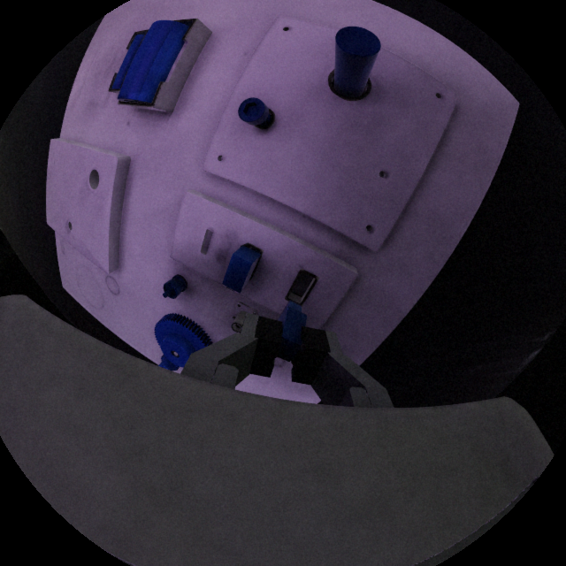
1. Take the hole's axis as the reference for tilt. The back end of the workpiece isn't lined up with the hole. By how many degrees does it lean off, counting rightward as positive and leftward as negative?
+8.4°
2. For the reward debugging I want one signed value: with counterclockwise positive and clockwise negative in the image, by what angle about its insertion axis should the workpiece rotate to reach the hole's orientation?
3.4°
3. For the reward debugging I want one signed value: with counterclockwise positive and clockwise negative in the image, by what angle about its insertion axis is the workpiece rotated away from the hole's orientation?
-3.4°
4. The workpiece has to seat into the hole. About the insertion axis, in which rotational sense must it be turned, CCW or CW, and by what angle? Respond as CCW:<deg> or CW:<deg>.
CCW:3.4
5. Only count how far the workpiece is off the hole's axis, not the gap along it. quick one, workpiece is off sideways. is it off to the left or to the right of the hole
to the left
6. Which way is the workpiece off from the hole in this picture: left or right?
left
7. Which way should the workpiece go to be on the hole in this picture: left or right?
right
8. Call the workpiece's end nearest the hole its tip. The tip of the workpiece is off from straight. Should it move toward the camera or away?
toward
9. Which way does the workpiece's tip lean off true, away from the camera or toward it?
Away
